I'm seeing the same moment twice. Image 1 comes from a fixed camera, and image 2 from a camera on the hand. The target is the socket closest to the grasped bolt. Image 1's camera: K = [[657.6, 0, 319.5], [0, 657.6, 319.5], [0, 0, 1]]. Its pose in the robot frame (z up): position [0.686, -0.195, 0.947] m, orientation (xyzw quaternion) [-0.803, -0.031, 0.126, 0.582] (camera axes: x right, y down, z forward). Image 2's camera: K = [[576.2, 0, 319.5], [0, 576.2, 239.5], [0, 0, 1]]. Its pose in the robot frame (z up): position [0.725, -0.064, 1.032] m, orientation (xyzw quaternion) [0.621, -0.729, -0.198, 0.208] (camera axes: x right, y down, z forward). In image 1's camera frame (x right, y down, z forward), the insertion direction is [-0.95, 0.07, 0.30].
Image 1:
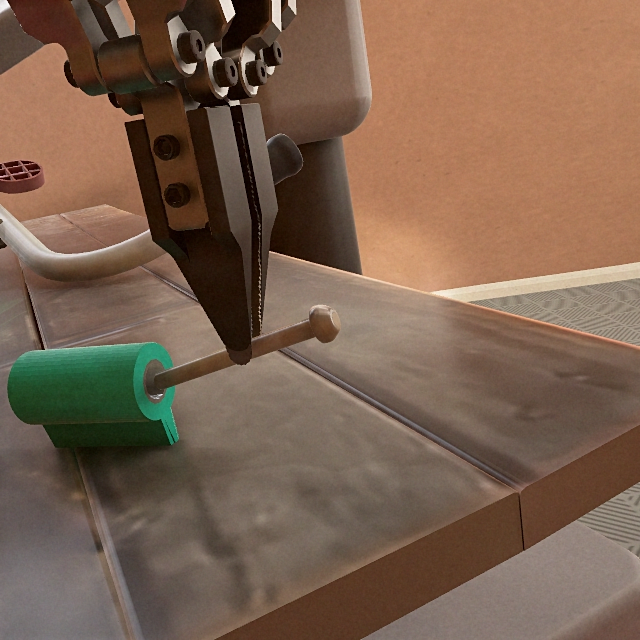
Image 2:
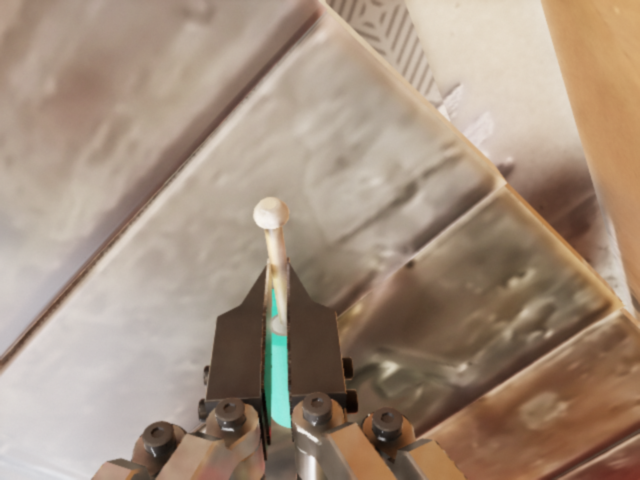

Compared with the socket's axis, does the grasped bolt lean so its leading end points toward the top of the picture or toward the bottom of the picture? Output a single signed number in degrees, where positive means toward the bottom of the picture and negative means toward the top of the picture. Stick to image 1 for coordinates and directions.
13.4
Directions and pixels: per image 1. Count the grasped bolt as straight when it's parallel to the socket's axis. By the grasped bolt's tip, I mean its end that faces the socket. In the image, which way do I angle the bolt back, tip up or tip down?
Tip up
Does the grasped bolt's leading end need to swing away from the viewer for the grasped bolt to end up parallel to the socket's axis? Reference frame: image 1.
no
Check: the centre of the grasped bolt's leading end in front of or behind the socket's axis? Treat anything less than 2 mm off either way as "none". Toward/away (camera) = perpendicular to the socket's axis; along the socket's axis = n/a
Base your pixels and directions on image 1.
none
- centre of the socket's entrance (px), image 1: [155, 381]
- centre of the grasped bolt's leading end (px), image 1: [159, 381]
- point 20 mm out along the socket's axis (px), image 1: [222, 377]
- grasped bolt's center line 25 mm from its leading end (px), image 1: [234, 354]
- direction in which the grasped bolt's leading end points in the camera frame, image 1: [-0.87, 0.31, 0.38]
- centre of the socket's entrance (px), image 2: [286, 323]
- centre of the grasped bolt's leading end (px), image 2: [286, 320]
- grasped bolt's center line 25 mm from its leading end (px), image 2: [280, 273]
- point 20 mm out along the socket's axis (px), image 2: [279, 275]
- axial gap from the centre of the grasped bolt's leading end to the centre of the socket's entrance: 1.3 mm
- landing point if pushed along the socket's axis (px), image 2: [287, 323]
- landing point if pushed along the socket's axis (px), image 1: [155, 381]
